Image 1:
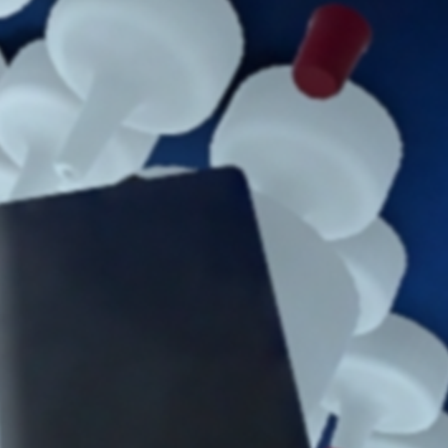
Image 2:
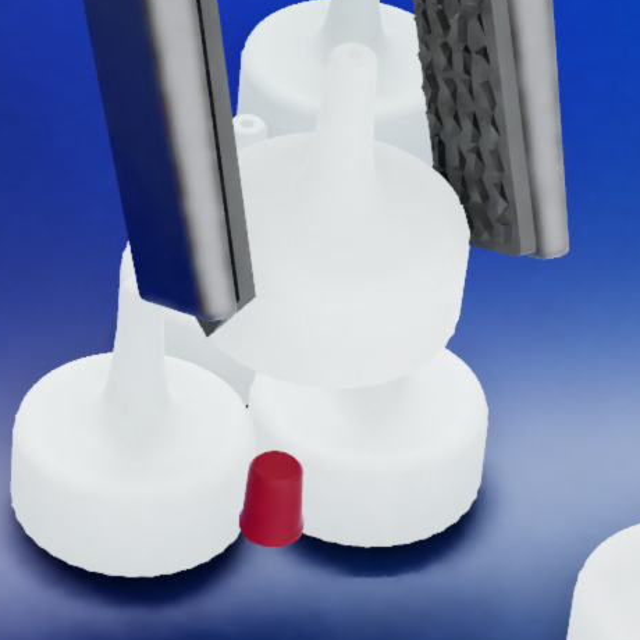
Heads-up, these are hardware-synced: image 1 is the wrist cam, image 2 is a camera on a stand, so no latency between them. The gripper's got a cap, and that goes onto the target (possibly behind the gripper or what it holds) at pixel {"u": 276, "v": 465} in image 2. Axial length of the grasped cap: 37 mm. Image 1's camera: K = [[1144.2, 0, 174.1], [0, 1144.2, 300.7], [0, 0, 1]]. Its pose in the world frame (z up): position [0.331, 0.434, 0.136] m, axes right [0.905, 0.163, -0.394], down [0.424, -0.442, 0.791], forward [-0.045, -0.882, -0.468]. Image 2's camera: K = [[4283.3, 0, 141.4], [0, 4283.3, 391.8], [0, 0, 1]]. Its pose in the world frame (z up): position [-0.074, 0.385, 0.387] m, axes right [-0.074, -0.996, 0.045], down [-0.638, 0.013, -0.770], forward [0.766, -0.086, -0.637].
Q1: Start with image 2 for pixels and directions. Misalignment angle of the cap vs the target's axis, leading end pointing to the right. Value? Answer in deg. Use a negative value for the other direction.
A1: -1
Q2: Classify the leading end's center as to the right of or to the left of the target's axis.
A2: right
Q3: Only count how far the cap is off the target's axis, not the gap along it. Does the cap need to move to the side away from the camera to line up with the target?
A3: No
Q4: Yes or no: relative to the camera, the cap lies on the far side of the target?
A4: Yes
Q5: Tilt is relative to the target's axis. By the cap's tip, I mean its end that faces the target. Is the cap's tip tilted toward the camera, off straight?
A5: No.
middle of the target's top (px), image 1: [314, 83]
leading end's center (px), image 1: [229, 263]
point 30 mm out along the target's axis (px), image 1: [225, 269]
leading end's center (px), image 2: [323, 298]
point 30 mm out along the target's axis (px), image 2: [292, 277]
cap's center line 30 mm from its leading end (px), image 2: [347, 104]
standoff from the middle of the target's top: 27 mm
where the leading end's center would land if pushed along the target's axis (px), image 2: [308, 465]
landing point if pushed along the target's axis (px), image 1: [306, 102]
